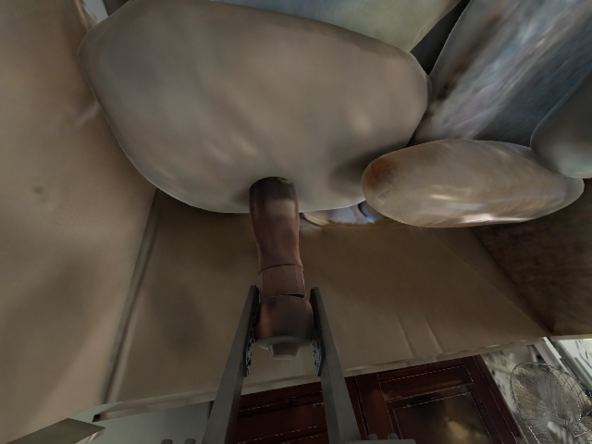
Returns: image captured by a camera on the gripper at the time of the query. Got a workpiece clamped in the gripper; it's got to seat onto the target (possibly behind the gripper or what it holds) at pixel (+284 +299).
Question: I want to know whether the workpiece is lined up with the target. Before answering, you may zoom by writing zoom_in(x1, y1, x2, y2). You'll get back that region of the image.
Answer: zoom_in(230, 240, 350, 360)
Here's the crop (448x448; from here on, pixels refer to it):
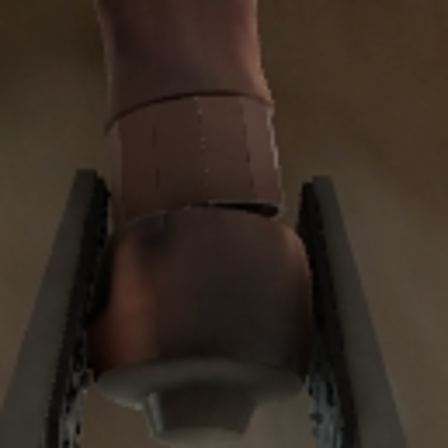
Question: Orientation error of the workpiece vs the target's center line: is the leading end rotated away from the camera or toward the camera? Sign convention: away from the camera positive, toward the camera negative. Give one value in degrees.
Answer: 13
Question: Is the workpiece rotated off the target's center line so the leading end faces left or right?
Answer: Right
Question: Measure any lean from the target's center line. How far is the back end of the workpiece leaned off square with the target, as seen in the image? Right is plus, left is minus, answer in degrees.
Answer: -8°
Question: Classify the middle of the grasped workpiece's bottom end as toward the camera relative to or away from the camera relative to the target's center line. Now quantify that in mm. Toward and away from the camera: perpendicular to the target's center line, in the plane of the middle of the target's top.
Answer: Unclear from this view: somewhere between 9.0 mm toward and 6.0 mm away. I'd look again from closer, or from another side.
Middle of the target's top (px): (202,223)
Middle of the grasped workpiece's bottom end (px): (204,252)
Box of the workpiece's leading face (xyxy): [102, 206, 304, 290]
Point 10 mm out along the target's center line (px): (208,277)
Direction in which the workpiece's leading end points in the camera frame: [-0.01, -0.70, 0.71]
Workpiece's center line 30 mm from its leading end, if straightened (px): (224,436)
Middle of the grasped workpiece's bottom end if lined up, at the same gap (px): (205,254)
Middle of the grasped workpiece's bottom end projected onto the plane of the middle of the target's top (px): (200,221)
